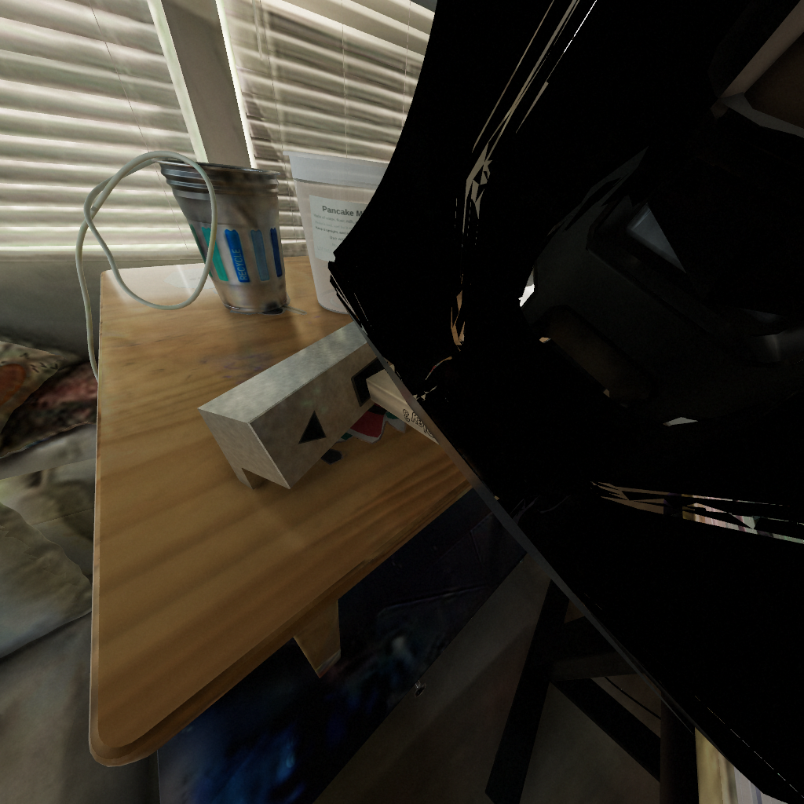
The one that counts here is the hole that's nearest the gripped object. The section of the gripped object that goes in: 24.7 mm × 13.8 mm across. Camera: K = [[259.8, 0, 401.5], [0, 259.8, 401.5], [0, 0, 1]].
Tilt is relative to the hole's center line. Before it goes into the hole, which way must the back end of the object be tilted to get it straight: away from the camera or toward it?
The back end must be tilted 15° away from the camera.
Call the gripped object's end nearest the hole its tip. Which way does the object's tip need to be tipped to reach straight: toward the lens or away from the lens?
Toward the lens, by 15°.
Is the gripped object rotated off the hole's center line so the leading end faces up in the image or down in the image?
Up
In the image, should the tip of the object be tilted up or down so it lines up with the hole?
down
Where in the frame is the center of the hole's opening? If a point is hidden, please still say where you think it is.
(371, 379)
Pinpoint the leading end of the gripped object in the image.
(386, 379)
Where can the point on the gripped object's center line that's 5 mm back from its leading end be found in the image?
(392, 382)
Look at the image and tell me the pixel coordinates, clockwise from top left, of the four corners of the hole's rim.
(353, 378), (381, 355), (386, 379), (361, 403)
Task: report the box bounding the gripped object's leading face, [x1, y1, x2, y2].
[365, 358, 404, 400]
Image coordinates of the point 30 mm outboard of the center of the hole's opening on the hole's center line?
(419, 384)
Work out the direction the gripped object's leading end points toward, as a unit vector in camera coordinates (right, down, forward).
[-0.65, -0.39, 0.65]
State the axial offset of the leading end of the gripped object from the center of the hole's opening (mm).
9.3
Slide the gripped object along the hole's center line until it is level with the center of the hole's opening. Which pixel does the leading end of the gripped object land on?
(372, 377)
